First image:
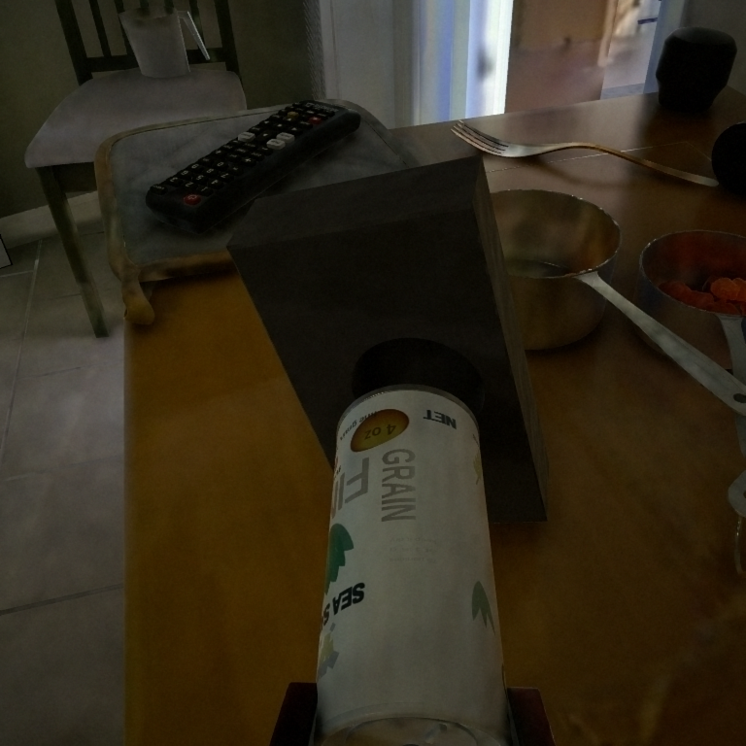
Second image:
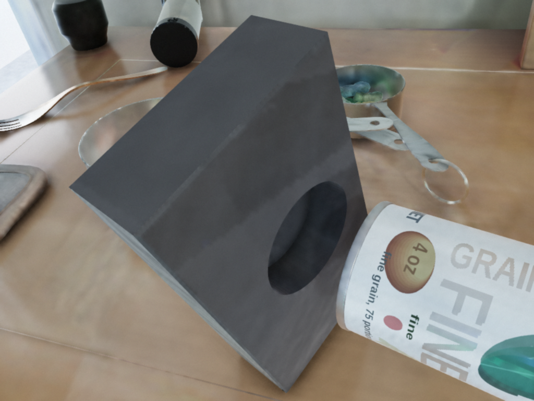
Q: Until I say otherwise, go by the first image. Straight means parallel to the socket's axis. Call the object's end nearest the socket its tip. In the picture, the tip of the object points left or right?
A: left
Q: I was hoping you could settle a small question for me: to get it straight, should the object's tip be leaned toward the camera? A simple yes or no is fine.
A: Yes
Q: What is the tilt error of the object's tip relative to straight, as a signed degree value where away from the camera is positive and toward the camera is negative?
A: +2°
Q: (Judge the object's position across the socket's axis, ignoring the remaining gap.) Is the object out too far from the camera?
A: No
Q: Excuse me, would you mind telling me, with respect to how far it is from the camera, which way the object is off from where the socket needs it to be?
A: Too near the camera
